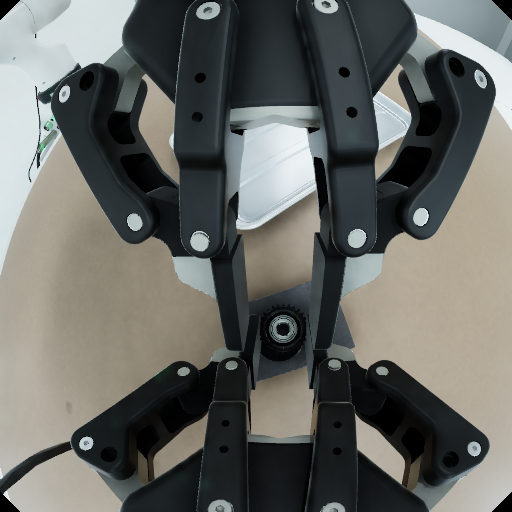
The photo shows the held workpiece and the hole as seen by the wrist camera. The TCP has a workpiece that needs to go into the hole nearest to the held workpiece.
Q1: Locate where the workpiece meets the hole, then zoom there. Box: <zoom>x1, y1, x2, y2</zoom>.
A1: <zoom>230, 280, 330, 380</zoom>
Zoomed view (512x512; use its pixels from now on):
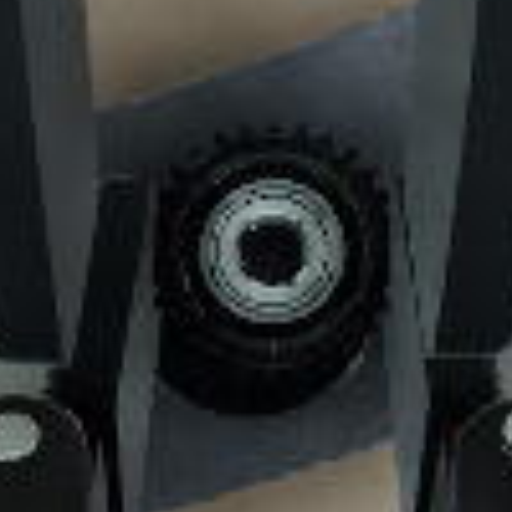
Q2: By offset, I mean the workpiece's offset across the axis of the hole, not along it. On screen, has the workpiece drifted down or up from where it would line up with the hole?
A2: Up
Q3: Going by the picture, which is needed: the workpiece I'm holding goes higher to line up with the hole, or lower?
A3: lower
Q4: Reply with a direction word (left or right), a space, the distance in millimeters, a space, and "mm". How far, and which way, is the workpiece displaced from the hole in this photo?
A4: right 2.6 mm
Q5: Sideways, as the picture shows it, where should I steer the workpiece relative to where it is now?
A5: Further left
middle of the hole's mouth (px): (250, 297)
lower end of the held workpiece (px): (272, 254)
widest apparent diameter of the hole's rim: 258 px
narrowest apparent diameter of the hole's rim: 250 px
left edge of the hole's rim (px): (121, 298)
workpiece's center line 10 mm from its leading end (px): (272, 251)
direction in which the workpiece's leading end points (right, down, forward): [0.11, 0.33, 0.94]
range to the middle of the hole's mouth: 14.6 cm
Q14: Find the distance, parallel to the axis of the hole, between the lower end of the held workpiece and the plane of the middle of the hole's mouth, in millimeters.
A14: Can't tell exactly when looking along the axis: roughly 0 to 5 mm. A look from the side would help.
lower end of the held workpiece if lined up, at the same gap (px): (250, 297)
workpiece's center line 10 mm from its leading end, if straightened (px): (273, 251)
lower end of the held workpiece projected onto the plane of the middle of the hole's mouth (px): (272, 254)
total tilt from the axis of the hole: 1°
